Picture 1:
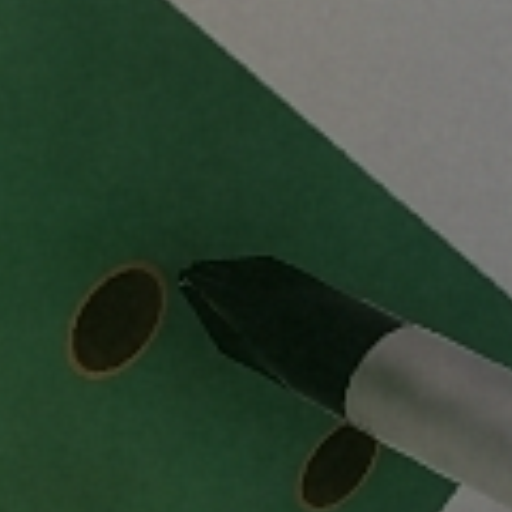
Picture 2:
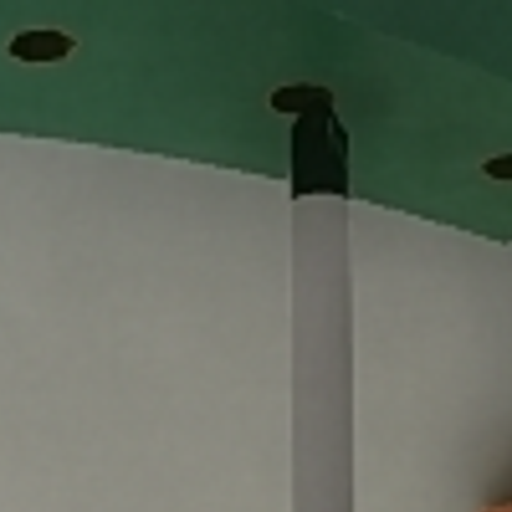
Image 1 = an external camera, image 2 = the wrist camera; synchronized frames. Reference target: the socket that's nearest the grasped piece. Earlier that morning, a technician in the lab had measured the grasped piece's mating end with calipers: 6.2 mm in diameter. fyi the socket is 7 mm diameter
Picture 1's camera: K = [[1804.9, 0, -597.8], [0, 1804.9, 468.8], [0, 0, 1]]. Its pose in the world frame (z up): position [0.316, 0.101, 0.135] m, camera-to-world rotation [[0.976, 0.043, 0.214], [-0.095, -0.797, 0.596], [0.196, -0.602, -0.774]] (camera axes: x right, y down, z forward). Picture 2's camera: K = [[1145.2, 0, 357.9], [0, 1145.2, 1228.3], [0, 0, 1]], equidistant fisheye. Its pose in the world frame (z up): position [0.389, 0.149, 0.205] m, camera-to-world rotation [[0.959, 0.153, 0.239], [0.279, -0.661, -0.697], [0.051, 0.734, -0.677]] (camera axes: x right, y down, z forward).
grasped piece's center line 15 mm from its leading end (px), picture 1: [396, 381]
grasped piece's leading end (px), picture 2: [318, 101]
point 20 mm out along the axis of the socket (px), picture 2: [303, 240]
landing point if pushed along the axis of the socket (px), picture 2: [318, 81]
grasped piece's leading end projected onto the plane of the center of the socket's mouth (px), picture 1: [153, 258]
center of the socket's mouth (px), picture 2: [301, 99]
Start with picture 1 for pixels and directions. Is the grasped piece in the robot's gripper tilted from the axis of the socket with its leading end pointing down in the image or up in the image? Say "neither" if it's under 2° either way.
neither
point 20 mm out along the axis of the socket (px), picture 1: [385, 466]
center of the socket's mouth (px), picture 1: [117, 321]
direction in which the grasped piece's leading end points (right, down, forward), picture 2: [-0.01, -0.92, -0.39]
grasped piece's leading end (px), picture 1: [189, 276]
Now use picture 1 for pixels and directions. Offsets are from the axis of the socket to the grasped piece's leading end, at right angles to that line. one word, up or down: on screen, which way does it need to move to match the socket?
down
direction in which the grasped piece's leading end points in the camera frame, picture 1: [-0.40, -0.47, 0.79]
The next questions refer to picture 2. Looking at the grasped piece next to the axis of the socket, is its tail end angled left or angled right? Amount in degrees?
0°
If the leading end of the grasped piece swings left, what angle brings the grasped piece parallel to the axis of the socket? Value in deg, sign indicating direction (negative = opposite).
0
